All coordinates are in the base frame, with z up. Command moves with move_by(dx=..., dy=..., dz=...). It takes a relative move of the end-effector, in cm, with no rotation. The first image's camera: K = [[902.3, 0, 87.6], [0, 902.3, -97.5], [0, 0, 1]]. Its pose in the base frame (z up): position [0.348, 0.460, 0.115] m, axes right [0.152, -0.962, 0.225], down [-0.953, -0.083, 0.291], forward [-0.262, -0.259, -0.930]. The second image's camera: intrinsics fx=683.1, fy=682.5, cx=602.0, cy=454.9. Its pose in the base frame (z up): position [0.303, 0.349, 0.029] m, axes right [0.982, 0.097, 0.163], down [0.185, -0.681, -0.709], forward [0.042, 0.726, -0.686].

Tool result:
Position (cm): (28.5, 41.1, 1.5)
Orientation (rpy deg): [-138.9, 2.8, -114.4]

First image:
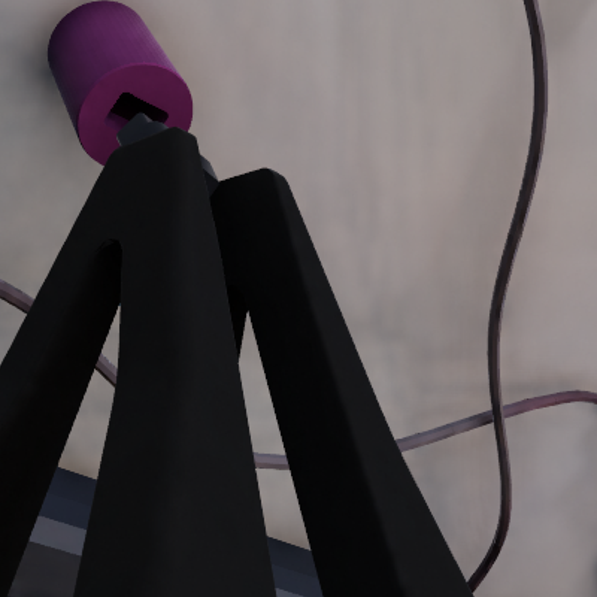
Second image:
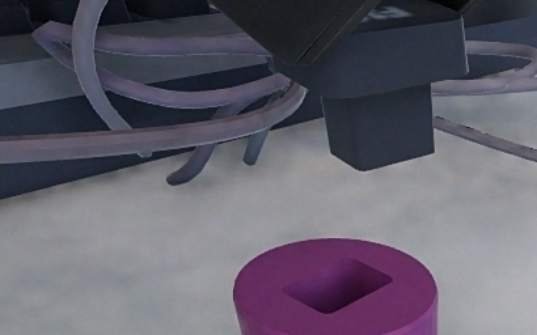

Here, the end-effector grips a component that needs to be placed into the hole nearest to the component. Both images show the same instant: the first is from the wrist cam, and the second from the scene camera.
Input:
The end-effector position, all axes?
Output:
(28.5, 41.1, 1.5)
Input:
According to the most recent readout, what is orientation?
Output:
[-138.9, 2.8, -114.4]
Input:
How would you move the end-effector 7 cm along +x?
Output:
move_by(dx=7.0, dy=0.0, dz=0.0)
